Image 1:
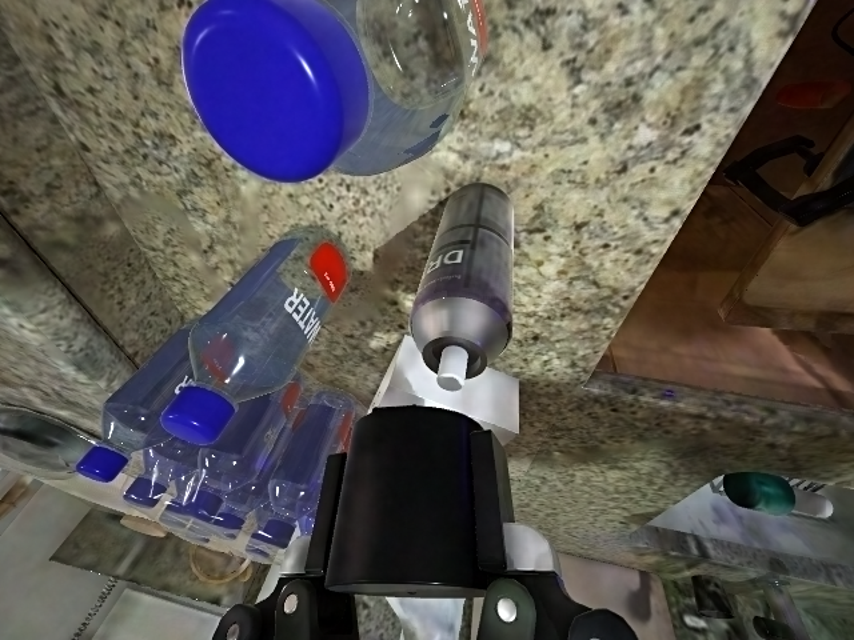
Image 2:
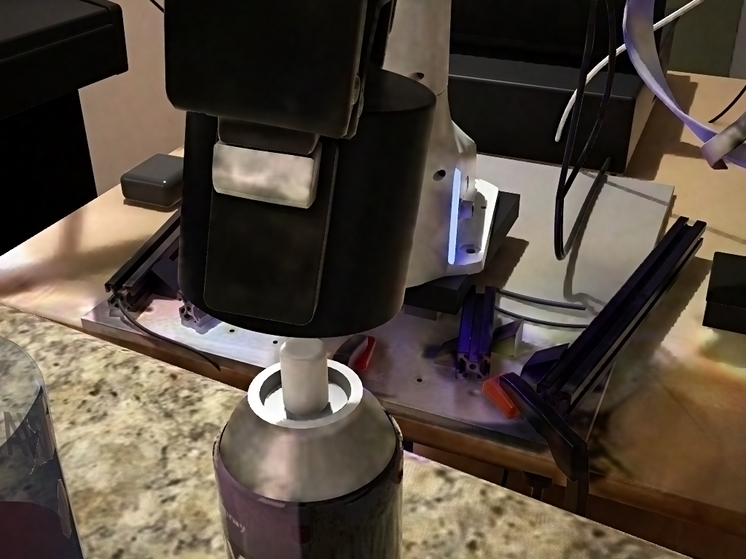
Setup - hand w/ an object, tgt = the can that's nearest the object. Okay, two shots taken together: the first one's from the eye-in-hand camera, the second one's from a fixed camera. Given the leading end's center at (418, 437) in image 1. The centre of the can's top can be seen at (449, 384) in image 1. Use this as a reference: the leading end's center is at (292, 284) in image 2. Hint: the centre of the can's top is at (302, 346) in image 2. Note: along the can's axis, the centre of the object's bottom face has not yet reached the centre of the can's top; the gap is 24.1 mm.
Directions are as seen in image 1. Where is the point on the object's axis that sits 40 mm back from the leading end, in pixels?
(413, 562)
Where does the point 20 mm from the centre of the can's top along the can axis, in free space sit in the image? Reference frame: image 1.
(442, 426)
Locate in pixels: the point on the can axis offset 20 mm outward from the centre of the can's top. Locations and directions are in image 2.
(298, 278)
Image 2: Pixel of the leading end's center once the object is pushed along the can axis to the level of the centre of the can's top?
(297, 369)
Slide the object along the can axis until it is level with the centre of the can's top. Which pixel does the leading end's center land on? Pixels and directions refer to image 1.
(429, 386)
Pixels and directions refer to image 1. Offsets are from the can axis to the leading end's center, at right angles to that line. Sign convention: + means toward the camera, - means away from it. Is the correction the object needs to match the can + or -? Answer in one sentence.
The correction is +.
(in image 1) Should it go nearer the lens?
Yes
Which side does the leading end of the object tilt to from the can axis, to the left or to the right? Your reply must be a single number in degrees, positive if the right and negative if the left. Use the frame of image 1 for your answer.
-9.7
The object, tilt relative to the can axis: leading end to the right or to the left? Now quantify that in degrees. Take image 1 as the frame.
Left, 9.7°
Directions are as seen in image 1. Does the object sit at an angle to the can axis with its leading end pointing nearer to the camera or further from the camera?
Nearer
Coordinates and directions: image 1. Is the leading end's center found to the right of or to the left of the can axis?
Left
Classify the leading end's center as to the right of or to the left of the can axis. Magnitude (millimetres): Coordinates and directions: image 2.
Left, 1.6 mm
